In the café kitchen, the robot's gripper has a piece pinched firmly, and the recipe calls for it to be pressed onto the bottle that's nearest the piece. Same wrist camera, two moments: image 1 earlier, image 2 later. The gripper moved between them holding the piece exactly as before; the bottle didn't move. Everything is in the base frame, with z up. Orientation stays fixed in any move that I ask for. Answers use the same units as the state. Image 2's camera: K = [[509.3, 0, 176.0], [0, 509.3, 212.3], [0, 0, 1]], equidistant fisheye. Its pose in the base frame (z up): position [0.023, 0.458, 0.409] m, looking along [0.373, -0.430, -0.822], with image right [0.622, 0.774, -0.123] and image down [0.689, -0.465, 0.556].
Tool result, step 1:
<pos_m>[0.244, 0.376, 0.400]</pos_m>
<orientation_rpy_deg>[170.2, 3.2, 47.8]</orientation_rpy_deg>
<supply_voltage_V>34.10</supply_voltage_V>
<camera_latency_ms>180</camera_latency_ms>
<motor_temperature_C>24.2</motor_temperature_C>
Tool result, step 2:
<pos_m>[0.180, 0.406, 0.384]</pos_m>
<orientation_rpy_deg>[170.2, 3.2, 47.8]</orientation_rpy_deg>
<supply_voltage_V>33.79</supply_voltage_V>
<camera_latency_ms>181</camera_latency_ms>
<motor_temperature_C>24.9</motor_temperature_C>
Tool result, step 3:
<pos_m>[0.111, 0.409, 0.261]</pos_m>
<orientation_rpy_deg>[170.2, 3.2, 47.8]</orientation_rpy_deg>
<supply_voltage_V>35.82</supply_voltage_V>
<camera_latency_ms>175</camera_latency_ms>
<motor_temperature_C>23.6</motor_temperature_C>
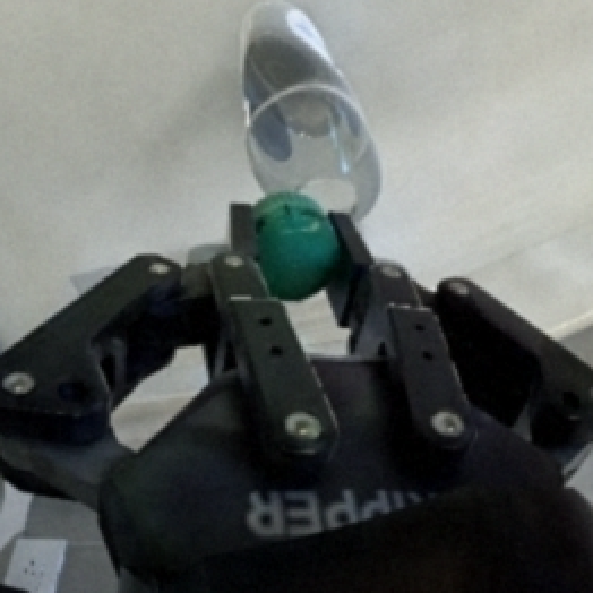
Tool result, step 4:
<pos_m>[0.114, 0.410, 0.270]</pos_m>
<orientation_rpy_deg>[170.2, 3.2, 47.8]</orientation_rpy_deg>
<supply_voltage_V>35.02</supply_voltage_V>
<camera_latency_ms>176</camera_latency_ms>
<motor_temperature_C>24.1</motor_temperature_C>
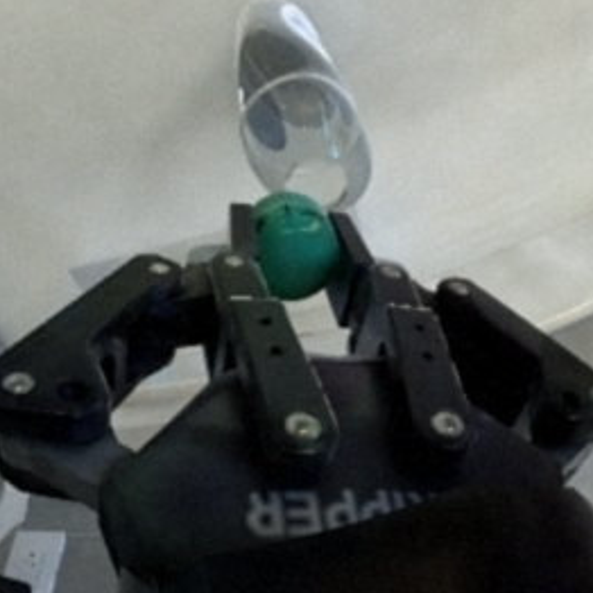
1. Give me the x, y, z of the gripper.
[0.114, 0.410, 0.270]
